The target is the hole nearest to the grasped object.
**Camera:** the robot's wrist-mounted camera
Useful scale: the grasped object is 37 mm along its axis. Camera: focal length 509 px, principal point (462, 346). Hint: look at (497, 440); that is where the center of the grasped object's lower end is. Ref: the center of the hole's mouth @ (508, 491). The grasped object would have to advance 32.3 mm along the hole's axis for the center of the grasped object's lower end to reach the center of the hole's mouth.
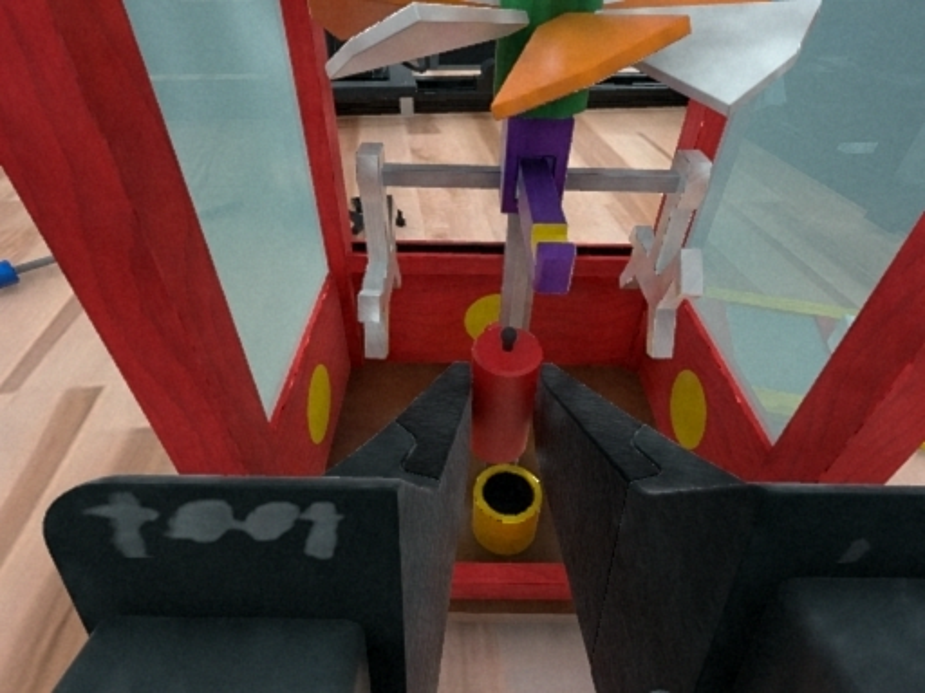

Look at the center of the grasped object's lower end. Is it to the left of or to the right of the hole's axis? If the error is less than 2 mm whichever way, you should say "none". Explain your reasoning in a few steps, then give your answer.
Leading end at (497, 440), hole at (508, 491)
Gap along the axis ≈ 32.3 mm
Pushed straight in, it lands at (490, 513)
Its miss has a component of 15.1 px left
Scale that way ≈ 3.48 px/mm
Offset = 15.1 / 3.48 = 4.3 mm
So: left
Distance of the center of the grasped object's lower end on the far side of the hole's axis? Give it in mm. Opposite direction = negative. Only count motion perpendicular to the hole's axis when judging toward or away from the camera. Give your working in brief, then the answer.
Leading end at (497, 440), hole at (508, 491)
Gap along the axis ≈ 32.3 mm
Pushed straight in, it lands at (490, 513)
Its miss has a component of 24.2 px to the near side
Scale that way ≈ 3.03 px/mm
Offset = 24.2 / 3.03 = 8.0 mm
So: -8.0
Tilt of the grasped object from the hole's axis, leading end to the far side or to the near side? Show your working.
Leading end at (497, 440)
30 mm back along its center line: (506, 354)
If it were straight, that would be at (505, 346)
The difference has a component of 8.0 px to the near side
At about 3.2 px/mm, that's 8.0 / 3.2 = 2.5 mm
Its upper end leans asin(2.5 / 30) = 5° that way, so its leading end points to the far side
So: far side
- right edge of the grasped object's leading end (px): (526, 444)
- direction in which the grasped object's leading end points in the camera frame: [-0.02, 0.71, 0.71]
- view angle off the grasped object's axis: 35°
